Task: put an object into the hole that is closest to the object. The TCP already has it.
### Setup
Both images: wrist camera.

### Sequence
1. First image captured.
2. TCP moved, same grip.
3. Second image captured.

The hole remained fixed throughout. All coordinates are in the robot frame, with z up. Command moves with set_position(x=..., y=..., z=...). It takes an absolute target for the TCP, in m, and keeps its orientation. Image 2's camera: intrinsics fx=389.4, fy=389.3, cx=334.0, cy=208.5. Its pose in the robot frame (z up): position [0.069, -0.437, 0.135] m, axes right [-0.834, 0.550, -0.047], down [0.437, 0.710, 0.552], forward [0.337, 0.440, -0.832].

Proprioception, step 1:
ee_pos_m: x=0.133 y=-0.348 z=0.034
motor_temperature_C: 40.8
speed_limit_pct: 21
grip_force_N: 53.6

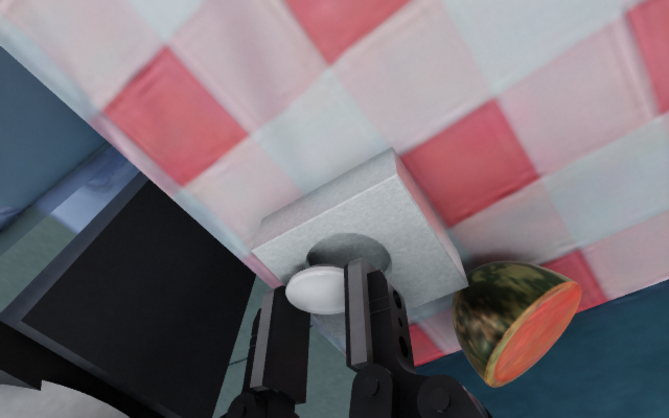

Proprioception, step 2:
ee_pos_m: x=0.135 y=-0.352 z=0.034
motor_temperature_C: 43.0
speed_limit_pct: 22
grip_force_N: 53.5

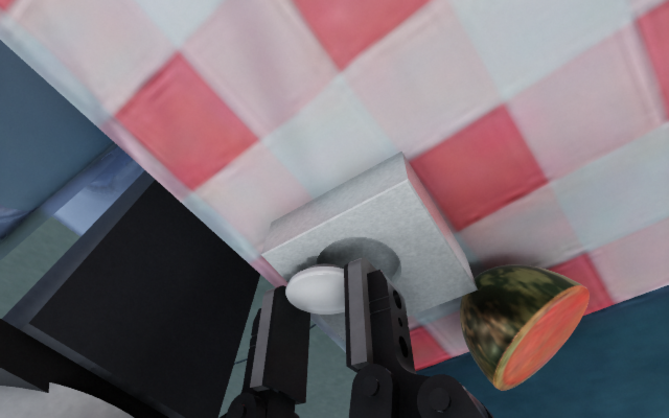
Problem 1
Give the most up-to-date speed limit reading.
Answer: 22%
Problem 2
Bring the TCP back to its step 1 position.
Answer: set_position(x=0.133, y=-0.348, z=0.034)
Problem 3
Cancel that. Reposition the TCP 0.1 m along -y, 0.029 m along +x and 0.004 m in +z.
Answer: set_position(x=0.164, y=-0.452, z=0.038)
